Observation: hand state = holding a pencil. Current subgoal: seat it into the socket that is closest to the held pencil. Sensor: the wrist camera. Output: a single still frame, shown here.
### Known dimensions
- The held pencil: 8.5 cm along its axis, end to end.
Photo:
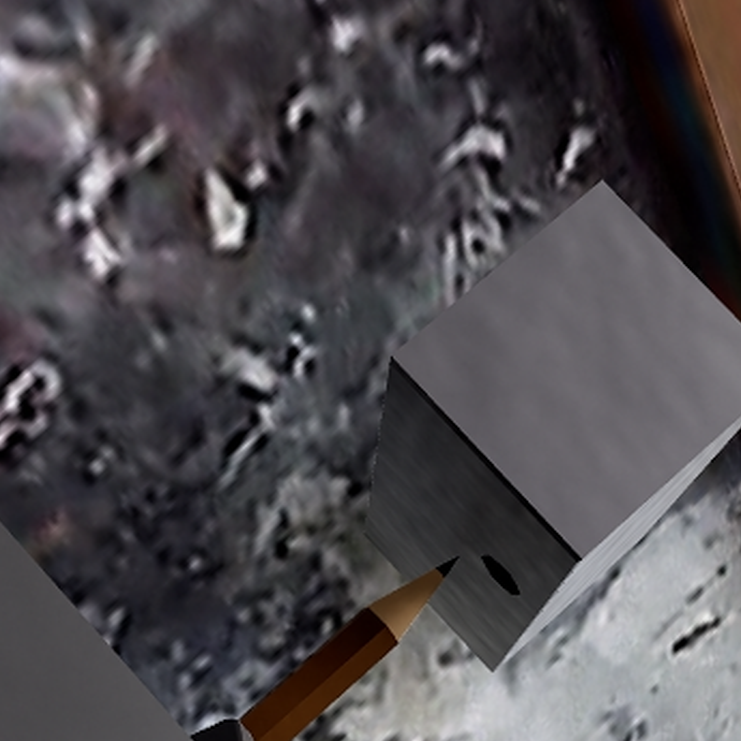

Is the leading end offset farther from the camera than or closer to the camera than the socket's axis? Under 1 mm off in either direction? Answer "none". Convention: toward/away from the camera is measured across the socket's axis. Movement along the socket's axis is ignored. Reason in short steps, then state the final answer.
Leading end at [460, 555], socket at [500, 575]
Gap along the axis ≈ 3.3 mm
Pushed straight in, it lands at [477, 540]
Its miss has a component of 5.7 px closer to the camera
Scale that way ≈ 1.93 px/mm
Offset = 5.7 / 1.93 = 3.0 mm
Final answer: closer
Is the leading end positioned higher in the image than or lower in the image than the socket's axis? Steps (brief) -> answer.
Leading end at [460, 555], socket at [500, 575]
Gap along the axis ≈ 3.3 mm
Pushed straight in, it lands at [477, 540]
Its miss has a component of 41.9 px up in the image
Scale that way ≈ 7.1 px/mm
Offset = 41.9 / 7.1 = 5.9 mm
Final answer: higher
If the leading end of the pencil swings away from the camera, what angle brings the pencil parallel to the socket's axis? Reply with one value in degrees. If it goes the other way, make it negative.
0
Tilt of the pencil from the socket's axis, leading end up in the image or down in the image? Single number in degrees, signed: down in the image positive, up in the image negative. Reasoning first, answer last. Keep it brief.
Leading end at [460, 555]
30 mm back along its center line: [299, 698]
If it were straight, that would be at [298, 697]
The difference has a component of 1.4 px down in the image
At about 7.41 px/mm, that's 1.4 / 7.41 = 0.2 mm
Its rear end leans asin(0.2 / 30) = 0° that way
Final answer: 0
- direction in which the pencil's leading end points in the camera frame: [0.73, -0.66, 0.19]
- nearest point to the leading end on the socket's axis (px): [484, 590]
